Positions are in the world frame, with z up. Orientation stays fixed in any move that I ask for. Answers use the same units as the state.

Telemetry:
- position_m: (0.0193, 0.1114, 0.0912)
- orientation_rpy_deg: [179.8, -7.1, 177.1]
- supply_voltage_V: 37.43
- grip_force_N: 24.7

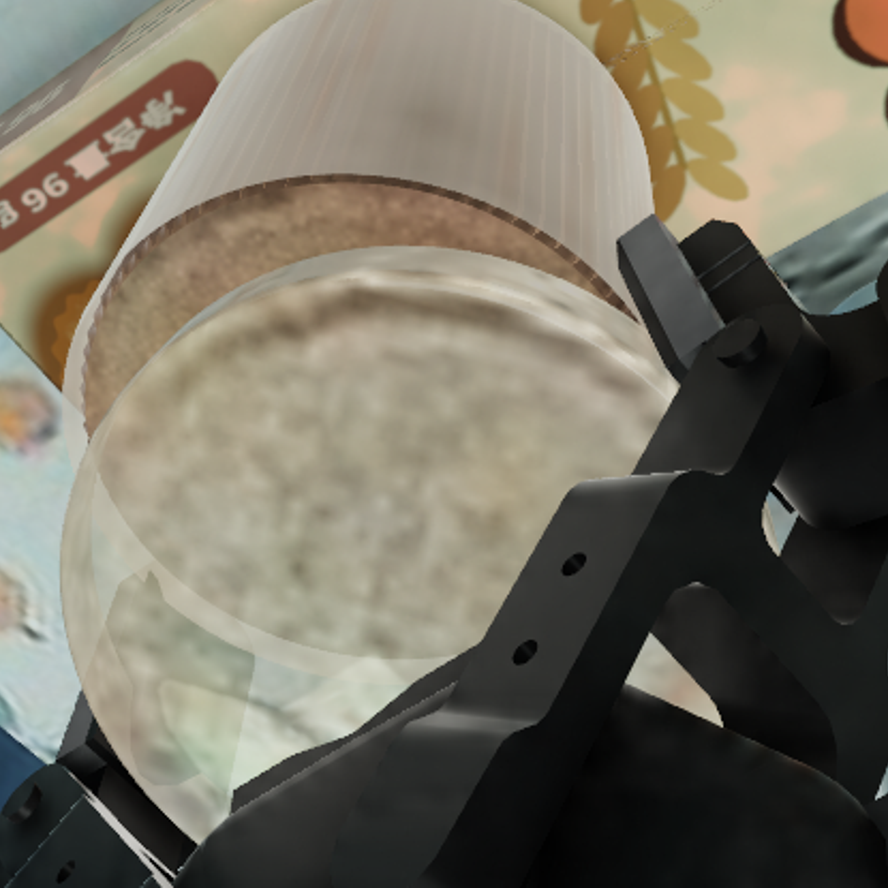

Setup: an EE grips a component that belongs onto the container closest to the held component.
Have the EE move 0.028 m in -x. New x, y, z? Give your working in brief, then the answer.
Now at (0.0193, 0.1114, 0.0912)
Move by (-0.0280, 0.0000, 0.0000)
x: 0.0193 - 0.0280 = -0.0087
y: 0.1114 + 0.0000 = 0.1114
z: 0.0912 + 0.0000 = 0.0912
Answer: (-0.0087, 0.1114, 0.0912)
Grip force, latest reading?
24.7 N
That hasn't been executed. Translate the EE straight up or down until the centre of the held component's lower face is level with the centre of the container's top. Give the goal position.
(0.0193, 0.1114, 0.0746)
